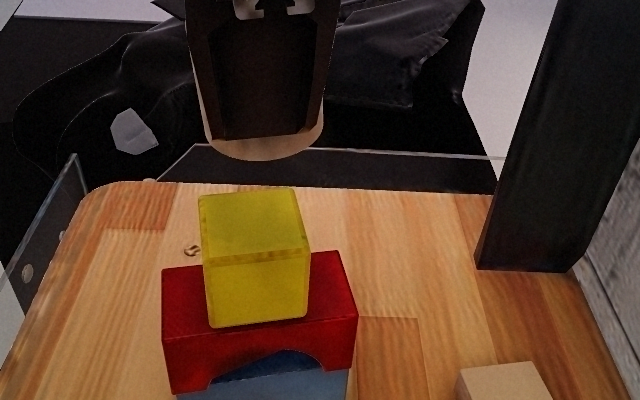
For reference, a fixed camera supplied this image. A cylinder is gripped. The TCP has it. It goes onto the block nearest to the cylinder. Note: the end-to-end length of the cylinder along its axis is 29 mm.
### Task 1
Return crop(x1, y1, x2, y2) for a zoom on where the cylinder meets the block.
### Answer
crop(170, 60, 410, 300)
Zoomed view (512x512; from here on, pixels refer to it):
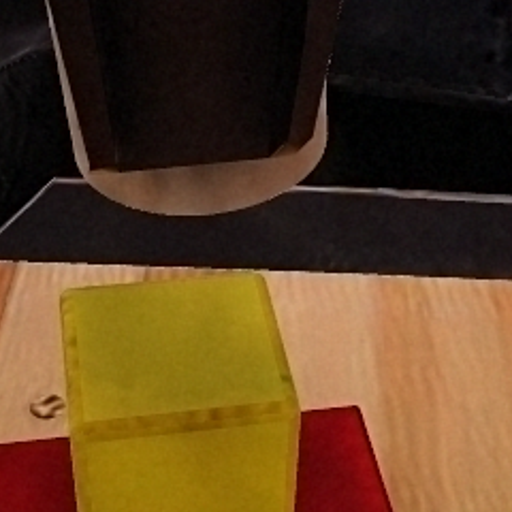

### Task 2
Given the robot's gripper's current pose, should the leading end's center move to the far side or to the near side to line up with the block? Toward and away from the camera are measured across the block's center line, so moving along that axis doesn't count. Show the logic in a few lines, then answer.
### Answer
Leading end at (202, 143), block at (174, 340)
Gap along the axis ≈ 32.2 mm
Pushed straight on, it lands at (206, 348)
Its miss has a component of 8.9 px to the near side
Scale that way ≈ 5.05 px/mm
Offset = 8.9 / 5.05 = 1.8 mm
Answer: Far side

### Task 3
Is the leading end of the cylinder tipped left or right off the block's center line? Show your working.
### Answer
Leading end at (202, 143)
10 mm back along its center line: (193, 67)
If it were straight, that would be at (200, 67)
The difference has a component of 6.6 px left
At about 9.06 px/mm, that's 6.6 / 9.06 = 0.7 mm
Its top leans asin(0.7 / 10) = 4° that way, so its leading end points right
Answer: Right

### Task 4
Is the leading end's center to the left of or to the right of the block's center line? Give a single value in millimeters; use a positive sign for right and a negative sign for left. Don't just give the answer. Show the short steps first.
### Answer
Leading end at (202, 143), block at (174, 340)
Gap along the axis ≈ 32.2 mm
Pushed straight on, it lands at (206, 348)
Its miss has a component of 31.6 px right
Scale that way ≈ 7.55 px/mm
Offset = 31.6 / 7.55 = 4.2 mm
Answer: 4.2

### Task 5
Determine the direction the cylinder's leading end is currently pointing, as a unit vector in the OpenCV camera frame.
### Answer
[0.03, 0.76, 0.65]

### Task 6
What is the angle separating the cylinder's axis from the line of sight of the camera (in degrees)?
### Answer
57 degrees
